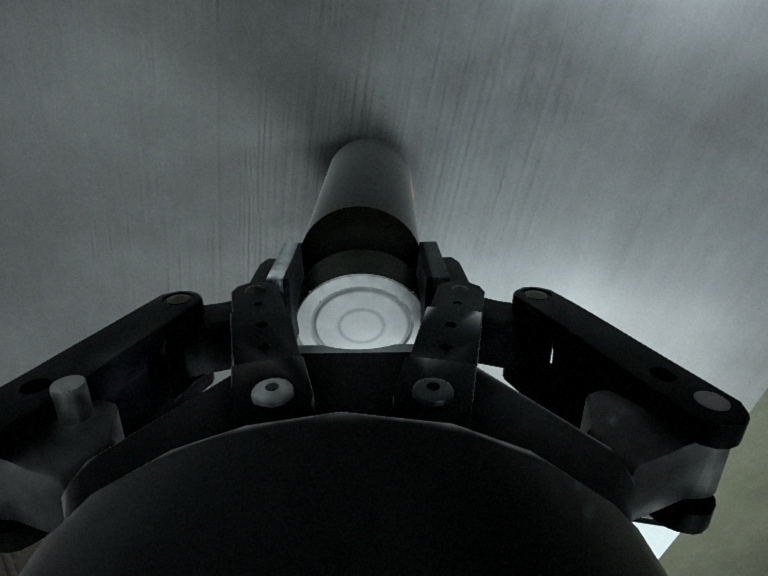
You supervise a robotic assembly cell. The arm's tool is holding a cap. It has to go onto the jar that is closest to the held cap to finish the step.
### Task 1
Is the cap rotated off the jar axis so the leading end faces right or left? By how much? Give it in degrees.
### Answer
left, 4.4 deg

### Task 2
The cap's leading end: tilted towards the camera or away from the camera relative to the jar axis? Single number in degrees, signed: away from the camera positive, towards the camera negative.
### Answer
-8.8

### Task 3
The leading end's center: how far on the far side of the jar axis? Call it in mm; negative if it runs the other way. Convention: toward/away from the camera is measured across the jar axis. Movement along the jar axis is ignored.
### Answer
10.2

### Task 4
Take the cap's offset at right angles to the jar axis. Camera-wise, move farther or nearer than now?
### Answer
Nearer

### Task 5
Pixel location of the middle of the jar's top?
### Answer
x=360, y=264

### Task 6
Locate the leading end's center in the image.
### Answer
x=361, y=299

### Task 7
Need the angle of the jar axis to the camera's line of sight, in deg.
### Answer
27.8 deg

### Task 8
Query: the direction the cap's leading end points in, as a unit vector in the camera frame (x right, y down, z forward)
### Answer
[-0.04, -0.64, 0.77]

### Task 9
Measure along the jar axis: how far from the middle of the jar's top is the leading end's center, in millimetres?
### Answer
5.4 mm

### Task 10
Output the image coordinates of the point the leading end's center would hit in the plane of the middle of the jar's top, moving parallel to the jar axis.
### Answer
x=362, y=291
